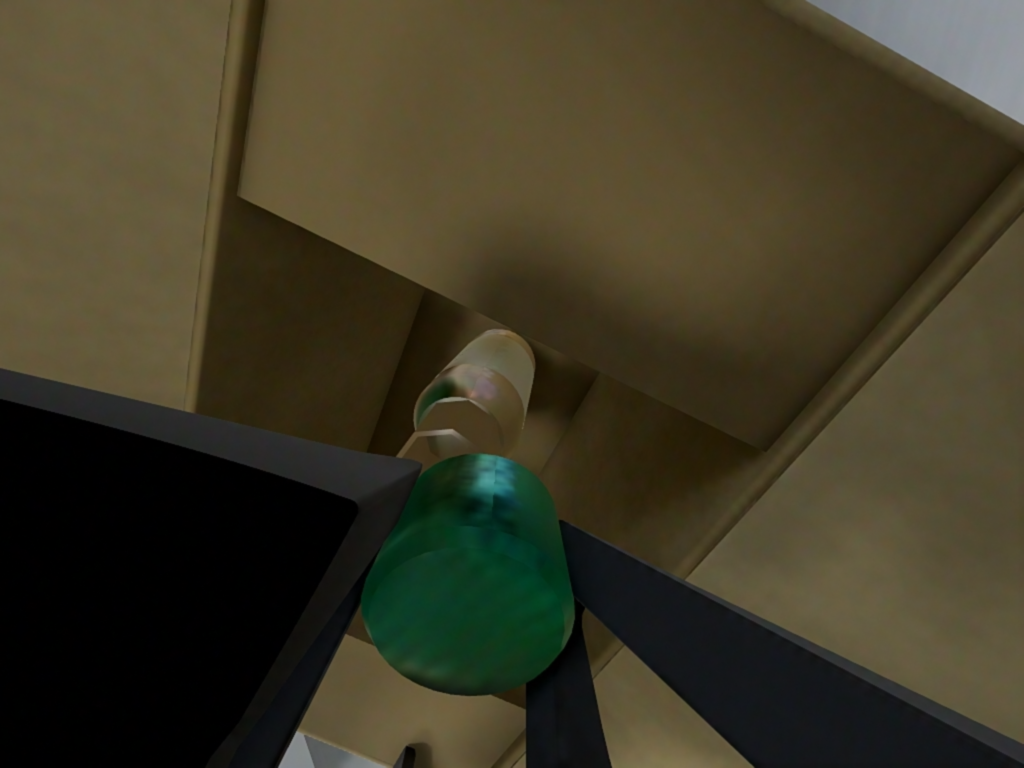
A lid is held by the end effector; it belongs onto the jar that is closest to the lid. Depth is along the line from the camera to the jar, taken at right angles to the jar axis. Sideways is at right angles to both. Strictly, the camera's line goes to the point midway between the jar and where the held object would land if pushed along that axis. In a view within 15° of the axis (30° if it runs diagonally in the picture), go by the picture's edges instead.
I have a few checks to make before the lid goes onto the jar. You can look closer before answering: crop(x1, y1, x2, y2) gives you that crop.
crop(260, 290, 660, 690)
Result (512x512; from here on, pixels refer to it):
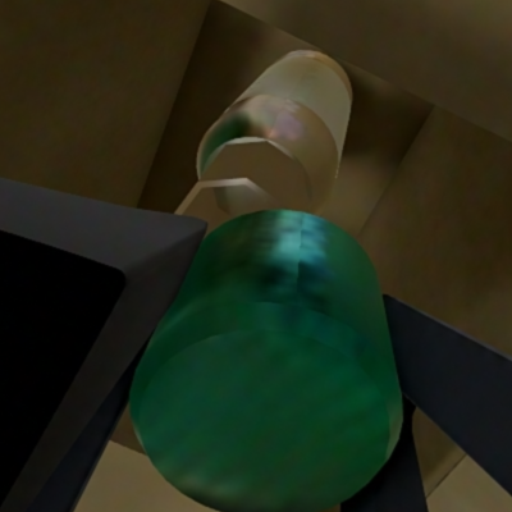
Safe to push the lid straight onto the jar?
No. Tilt the lid's rear end 5 degrees left and 6 degrees to the far side, pivoting on its leading end. Move the lid 12.3 mm left and 8.4 mm to the far side. Then guide it straight on.
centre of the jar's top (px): (234, 232)
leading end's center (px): (282, 298)
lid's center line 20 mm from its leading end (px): (271, 411)
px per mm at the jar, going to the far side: 3.9
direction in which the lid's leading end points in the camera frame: [-0.02, -0.29, 0.96]
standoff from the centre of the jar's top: 22.2 mm
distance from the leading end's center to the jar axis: 14.9 mm
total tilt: 8 degrees
